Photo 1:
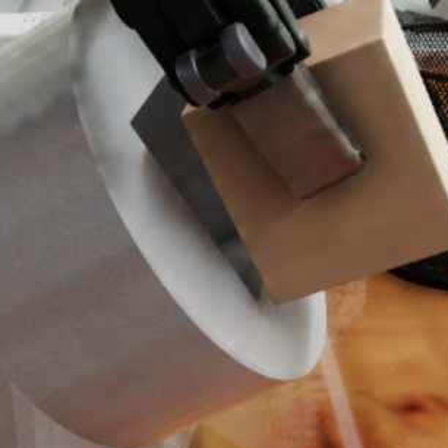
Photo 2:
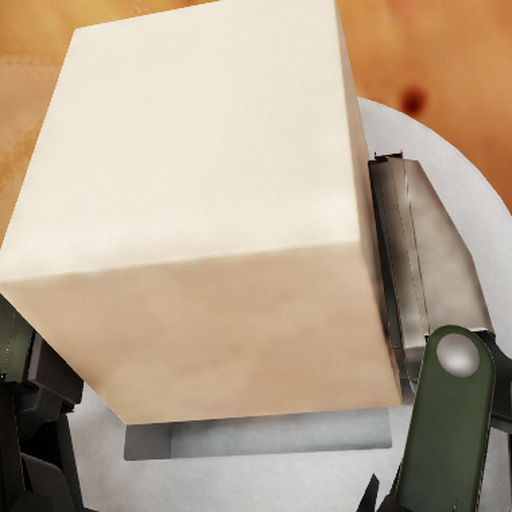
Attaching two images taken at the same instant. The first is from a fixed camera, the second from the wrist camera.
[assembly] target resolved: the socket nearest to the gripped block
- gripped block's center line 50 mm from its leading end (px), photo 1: (396, 115)
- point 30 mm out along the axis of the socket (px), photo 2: (218, 256)
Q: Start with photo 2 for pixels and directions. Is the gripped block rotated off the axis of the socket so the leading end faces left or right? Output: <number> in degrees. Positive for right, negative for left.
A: 0.7
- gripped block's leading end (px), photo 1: (242, 172)
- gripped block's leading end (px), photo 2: (260, 277)
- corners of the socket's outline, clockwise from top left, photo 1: (176, 57), (281, 211), (257, 304), (129, 123)
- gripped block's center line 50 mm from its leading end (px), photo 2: (198, 139)
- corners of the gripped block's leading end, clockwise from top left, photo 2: (161, 187), (370, 157), (403, 407), (125, 426)
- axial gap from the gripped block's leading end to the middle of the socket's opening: 9.7 mm
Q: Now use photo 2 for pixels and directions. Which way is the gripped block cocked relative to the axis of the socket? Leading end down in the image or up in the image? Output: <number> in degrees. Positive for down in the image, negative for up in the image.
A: 8.8
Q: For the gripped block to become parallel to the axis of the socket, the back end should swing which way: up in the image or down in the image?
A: down
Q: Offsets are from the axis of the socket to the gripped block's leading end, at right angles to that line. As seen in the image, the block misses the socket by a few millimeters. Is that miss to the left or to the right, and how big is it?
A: To the right, 4.6 mm
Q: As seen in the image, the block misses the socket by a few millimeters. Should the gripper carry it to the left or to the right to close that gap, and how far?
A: To the left, 4.6 mm
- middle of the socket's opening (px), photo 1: (214, 172)
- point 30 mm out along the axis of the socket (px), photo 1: (295, 128)
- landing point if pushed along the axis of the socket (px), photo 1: (216, 186)
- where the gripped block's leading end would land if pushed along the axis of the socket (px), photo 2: (269, 292)
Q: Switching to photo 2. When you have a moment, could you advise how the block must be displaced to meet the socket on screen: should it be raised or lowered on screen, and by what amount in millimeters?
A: Lowered, 2.9 mm
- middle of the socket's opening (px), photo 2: (251, 305)
